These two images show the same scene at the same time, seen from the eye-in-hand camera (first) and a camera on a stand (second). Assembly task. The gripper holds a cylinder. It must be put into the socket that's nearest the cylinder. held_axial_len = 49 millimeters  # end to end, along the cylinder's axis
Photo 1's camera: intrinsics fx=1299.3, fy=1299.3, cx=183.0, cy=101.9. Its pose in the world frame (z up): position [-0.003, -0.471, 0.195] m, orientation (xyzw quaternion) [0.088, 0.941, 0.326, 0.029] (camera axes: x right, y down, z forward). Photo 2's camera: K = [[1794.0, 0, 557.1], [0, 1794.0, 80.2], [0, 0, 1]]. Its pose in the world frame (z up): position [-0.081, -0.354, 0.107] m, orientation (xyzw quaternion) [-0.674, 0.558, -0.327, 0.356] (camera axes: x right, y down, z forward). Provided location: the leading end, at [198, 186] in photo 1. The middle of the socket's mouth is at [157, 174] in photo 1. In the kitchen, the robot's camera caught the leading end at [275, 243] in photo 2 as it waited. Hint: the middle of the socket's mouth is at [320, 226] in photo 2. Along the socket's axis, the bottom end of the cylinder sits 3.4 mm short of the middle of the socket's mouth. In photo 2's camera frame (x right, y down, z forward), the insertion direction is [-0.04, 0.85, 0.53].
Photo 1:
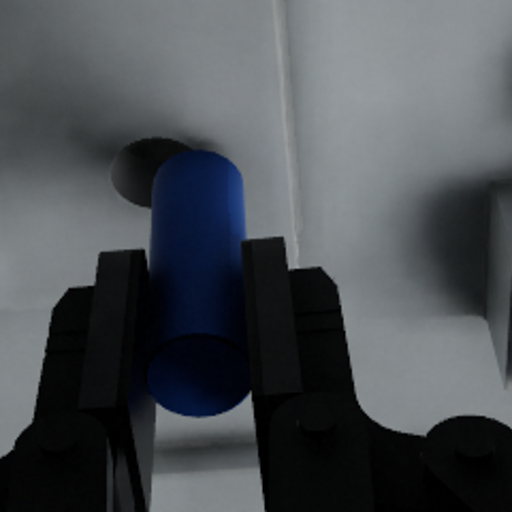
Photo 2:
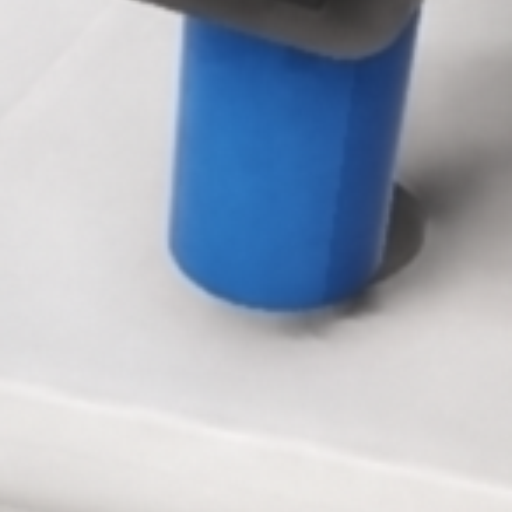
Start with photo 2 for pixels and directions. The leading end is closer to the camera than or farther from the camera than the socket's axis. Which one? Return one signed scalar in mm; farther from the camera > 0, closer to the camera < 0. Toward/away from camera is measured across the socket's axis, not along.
-6.4
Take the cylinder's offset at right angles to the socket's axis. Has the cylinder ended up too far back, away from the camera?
No
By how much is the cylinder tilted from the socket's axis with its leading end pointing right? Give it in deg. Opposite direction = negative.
-7
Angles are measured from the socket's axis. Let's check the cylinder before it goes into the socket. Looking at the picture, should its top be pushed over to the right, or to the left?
Left
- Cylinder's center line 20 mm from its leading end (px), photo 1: [198, 255]
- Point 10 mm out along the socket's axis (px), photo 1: [156, 212]
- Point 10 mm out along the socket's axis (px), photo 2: [316, 121]
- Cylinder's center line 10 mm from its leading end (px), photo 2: [288, 138]
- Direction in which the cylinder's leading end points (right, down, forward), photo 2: [-0.18, 0.81, 0.56]
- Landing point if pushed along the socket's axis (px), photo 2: [277, 278]
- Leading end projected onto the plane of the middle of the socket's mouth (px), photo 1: [198, 174]
